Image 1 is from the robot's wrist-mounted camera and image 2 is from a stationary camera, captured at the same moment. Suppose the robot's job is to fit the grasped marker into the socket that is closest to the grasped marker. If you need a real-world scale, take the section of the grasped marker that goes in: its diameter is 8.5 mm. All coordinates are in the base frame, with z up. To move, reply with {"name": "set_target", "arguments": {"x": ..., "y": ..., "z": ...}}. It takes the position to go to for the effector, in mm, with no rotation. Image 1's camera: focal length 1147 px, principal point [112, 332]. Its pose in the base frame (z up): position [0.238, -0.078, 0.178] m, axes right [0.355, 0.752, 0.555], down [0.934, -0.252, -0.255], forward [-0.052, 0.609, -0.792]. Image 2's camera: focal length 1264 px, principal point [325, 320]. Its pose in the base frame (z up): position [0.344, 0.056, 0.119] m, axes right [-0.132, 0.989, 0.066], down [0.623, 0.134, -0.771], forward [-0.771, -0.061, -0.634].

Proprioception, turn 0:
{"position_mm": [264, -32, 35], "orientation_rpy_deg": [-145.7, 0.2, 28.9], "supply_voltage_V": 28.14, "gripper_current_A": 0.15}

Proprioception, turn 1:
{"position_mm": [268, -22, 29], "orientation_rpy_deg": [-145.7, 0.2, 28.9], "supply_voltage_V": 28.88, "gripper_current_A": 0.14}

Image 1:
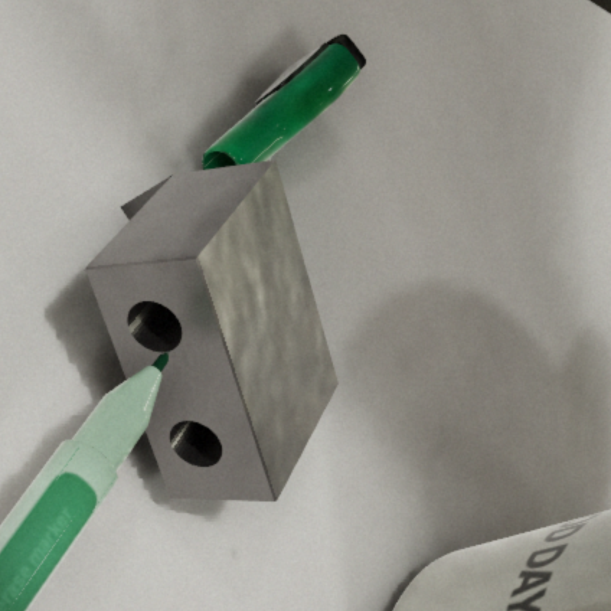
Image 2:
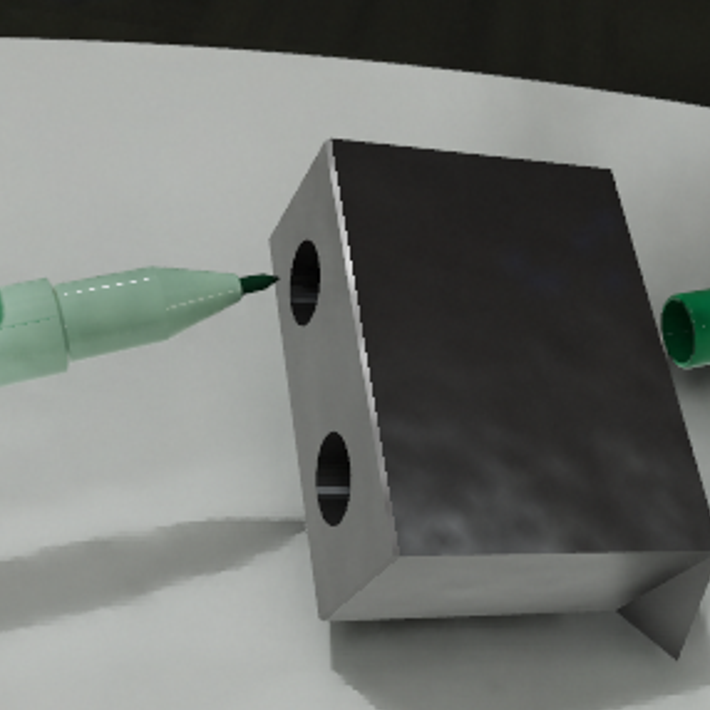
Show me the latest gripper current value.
0.14 A
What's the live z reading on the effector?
29 mm
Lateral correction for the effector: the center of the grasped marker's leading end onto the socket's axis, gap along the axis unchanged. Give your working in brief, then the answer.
Now at [268, -22, 29]
Move by [-3, -2, -3]
x: 268 - 3 = 265
y: -22 - 2 = -24
z: 29 - 3 = 26
Answer: {"name": "set_target", "arguments": {"x": 265, "y": -24, "z": 26}}
